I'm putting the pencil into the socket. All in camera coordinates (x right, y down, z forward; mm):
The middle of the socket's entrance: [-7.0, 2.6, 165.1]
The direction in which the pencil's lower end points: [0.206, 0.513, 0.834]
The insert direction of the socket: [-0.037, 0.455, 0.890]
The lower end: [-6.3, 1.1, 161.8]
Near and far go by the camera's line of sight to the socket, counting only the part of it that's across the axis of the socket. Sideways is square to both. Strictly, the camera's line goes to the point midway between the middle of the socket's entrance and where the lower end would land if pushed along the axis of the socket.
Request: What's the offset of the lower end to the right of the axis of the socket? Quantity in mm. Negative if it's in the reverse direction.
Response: 1
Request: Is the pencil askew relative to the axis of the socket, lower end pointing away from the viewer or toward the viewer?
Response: toward
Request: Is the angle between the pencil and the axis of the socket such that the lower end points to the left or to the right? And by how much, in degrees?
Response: right, 14 degrees
